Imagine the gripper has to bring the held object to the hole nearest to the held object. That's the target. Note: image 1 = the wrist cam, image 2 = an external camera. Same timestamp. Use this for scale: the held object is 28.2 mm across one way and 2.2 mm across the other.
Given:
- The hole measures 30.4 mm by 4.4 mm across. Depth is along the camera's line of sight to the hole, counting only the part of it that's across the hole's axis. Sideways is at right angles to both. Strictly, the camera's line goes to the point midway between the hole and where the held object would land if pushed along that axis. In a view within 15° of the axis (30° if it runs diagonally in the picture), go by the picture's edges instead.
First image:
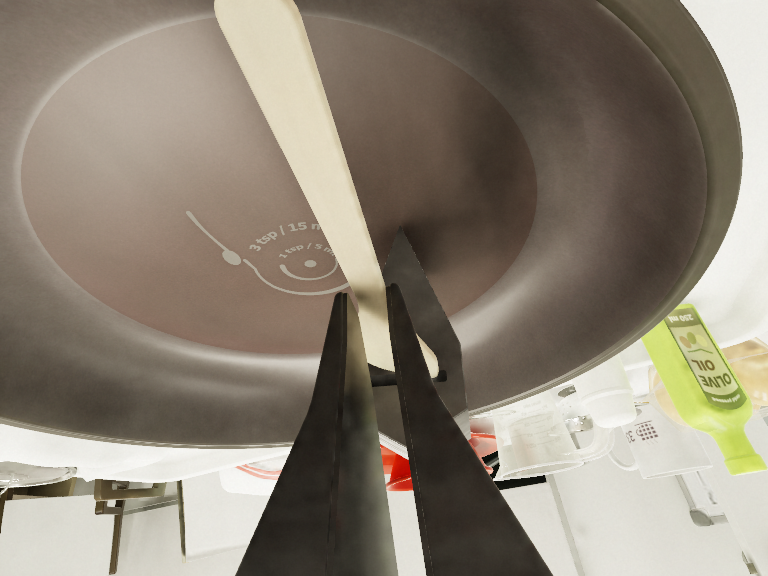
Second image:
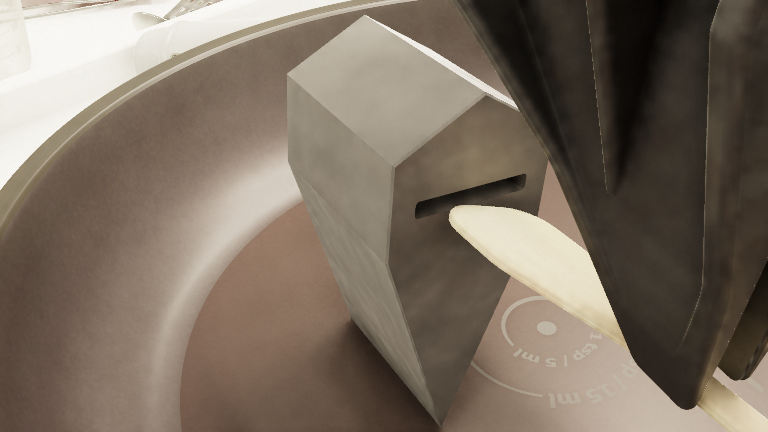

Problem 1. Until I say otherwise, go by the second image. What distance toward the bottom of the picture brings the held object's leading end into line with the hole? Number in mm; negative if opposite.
-0.8
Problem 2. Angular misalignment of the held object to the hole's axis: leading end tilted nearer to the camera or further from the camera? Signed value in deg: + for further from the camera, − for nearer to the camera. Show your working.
Leading end at [483, 209]
50 mm back along its center line: [647, 342]
If it were straight, that would be at [651, 346]
The difference has a component of 6.0 px nearer to the camera
At about 2.61 px/mm, that's 6.0 / 2.61 = 2.3 mm
Its back end leans asin(2.3 / 50) = 3° that way, so its leading end points further from the camera
Answer: 3
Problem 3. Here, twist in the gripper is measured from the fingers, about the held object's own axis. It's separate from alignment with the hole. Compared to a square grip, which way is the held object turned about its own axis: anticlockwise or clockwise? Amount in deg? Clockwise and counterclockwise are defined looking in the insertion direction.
22 degrees clockwise
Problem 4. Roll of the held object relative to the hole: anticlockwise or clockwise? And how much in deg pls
17 degrees clockwise
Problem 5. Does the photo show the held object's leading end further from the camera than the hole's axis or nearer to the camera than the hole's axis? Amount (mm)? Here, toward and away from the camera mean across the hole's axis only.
1.8 mm further
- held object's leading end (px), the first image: [402, 370]
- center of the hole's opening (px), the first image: [405, 378]
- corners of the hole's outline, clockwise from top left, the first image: [366, 376], [446, 369], [447, 381], [366, 387]
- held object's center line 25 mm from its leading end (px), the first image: [392, 346]
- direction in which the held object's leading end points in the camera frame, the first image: [0.16, 0.48, 0.86]
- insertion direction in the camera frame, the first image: [0.20, 0.51, 0.84]
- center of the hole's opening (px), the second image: [472, 195]
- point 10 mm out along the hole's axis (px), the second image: [499, 217]
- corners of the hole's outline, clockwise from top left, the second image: [415, 202], [527, 172], [524, 189], [414, 219]
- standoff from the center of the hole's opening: 3.6 mm
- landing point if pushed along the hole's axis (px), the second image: [474, 201]
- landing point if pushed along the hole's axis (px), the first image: [403, 374]
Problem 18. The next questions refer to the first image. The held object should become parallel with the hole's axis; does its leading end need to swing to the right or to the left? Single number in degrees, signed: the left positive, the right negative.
-1
